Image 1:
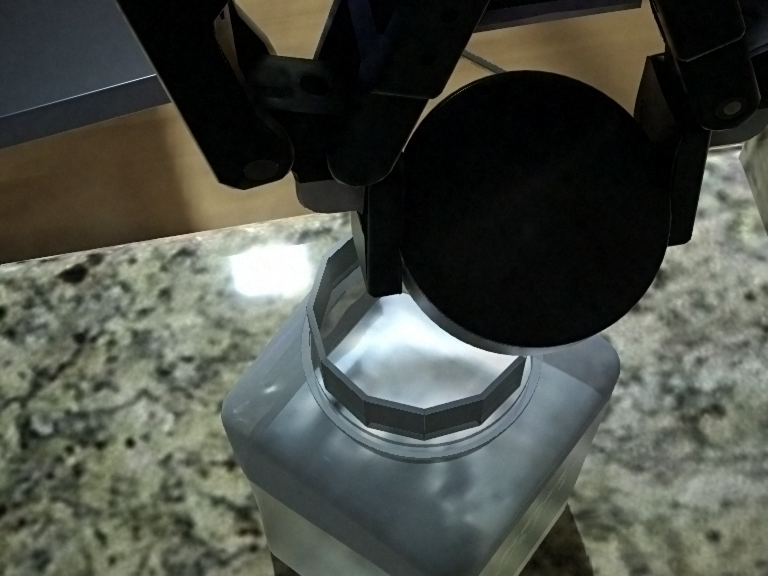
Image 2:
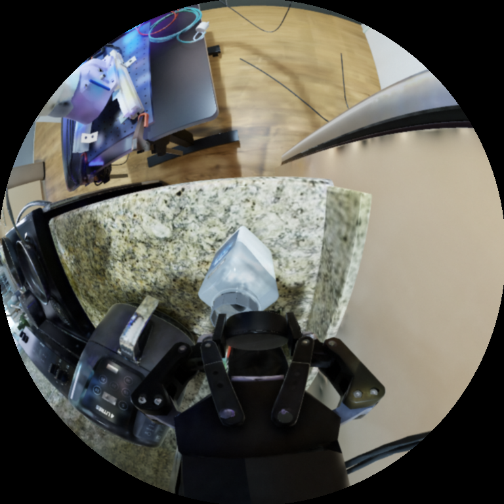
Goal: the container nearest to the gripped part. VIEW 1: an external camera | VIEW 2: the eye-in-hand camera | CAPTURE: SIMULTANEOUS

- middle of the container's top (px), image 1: (422, 306)
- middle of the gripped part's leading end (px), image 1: (519, 224)
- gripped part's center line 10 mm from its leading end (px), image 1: (526, 215)
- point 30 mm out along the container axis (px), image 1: (423, 239)
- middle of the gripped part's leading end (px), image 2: (256, 323)
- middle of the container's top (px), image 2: (234, 321)
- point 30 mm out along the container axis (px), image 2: (231, 345)
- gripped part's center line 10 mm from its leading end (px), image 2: (256, 333)
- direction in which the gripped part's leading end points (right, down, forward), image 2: [0.00, -0.70, 0.72]
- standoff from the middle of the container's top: 12.2 mm
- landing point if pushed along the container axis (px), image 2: (256, 314)
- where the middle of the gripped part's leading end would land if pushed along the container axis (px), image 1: (515, 251)
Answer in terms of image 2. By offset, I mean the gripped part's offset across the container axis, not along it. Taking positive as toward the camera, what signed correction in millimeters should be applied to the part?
-11.6 mm
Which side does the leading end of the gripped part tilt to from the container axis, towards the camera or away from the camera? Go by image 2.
towards
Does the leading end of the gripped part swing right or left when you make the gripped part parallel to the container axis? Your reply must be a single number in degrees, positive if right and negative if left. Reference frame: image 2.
+2
